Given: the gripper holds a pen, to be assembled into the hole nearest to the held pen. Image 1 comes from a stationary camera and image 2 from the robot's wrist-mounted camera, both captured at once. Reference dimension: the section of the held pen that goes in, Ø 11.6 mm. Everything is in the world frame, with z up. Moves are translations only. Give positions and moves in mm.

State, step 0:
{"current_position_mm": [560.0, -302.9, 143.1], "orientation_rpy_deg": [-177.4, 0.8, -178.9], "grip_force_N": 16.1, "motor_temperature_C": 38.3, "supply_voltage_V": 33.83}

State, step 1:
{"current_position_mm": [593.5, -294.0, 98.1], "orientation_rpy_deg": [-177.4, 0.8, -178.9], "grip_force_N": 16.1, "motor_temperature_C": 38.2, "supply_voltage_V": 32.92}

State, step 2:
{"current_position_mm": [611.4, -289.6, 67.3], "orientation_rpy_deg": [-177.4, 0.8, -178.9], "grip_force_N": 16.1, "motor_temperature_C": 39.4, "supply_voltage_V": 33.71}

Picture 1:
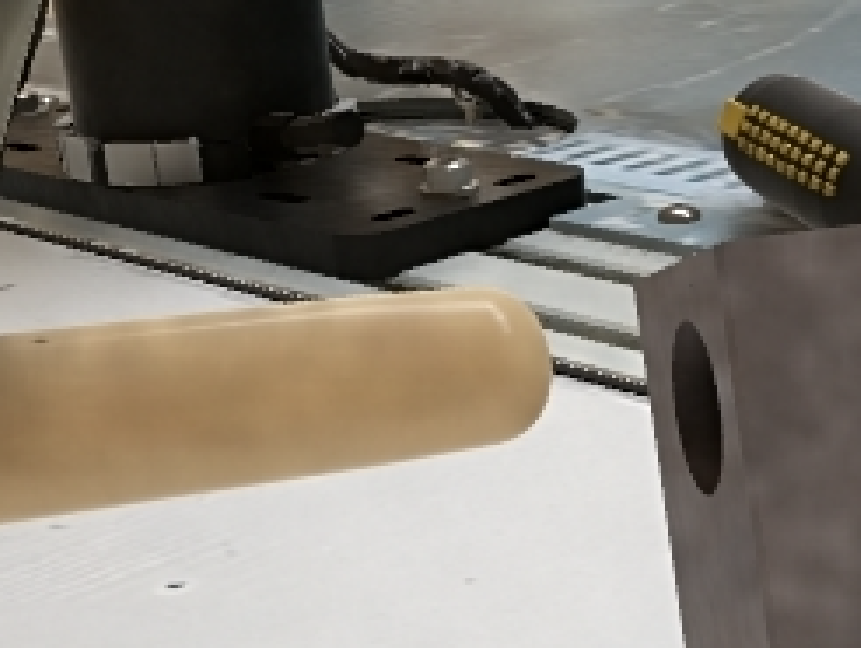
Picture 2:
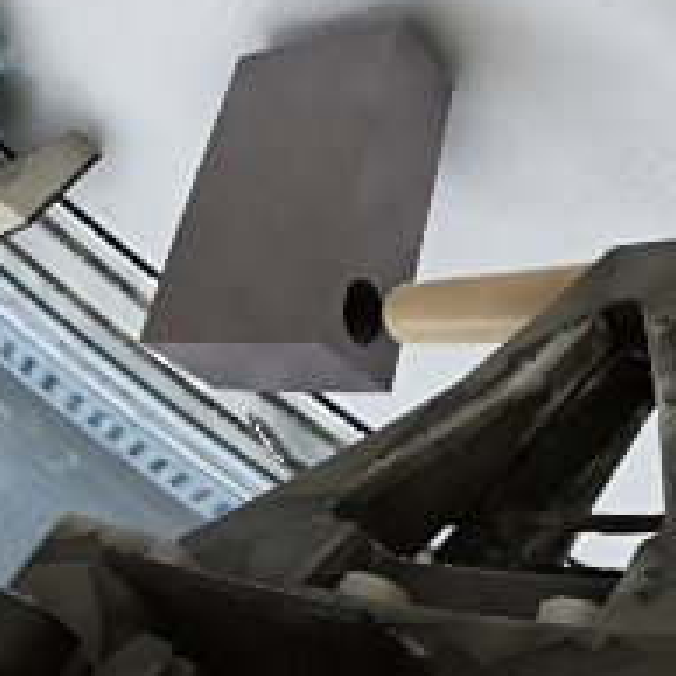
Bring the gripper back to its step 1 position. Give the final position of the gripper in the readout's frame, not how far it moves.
[593.5, -294.0, 98.1]
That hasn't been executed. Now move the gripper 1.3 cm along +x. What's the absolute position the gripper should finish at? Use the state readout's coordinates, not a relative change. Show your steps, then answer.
Now at [611.4, -289.6, 67.3]
Move by [13.0, 0.0, 0.0]
x: 611.4 + 13.0 = 624.4
y: -289.6 + 0.0 = -289.6
z: 67.3 + 0.0 = 67.3
Answer: [624.4, -289.6, 67.3]
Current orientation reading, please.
[-177.4, 0.8, -178.9]
